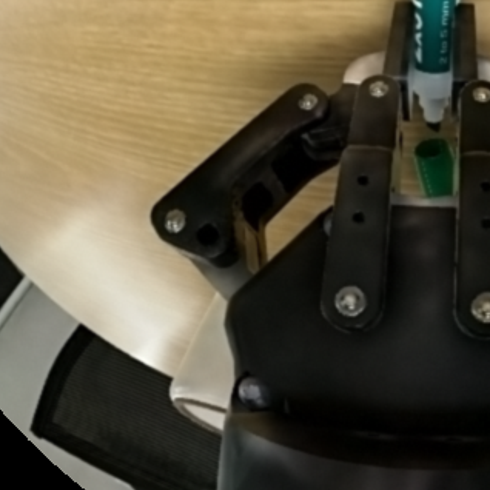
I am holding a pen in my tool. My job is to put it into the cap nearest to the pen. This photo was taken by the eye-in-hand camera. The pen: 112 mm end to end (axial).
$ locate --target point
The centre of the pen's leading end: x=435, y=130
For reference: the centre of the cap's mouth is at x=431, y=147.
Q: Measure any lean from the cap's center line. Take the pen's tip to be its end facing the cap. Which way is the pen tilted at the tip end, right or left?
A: Left

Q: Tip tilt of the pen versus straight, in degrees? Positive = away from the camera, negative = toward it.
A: +3°
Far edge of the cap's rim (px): x=428, y=139
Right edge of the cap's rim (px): x=446, y=143
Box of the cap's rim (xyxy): [415, 138, 446, 157]
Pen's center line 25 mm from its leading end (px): x=436, y=76
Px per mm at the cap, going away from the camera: 1.3
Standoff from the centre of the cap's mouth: 8.2 mm
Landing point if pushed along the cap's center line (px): x=440, y=145
